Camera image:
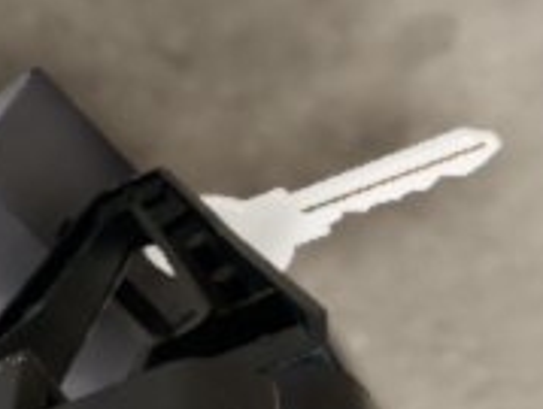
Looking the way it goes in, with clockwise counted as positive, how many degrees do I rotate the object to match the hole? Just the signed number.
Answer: +17.1
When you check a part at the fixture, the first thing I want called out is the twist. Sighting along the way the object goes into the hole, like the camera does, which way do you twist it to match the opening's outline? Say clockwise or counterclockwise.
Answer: clockwise
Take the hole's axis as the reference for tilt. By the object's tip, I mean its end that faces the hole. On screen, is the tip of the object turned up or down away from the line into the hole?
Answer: up
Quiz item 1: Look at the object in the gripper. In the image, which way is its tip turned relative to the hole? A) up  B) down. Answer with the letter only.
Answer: A
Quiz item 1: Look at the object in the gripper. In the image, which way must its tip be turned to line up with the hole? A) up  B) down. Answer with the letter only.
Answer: B
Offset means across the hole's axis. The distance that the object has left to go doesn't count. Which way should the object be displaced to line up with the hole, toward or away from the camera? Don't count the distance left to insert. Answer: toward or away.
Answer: toward
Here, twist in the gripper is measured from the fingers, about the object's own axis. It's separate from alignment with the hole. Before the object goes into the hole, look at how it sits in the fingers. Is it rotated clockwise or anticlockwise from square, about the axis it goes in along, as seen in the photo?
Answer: It's rotated anticlockwise from square.
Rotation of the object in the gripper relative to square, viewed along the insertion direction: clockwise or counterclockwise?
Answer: Counterclockwise
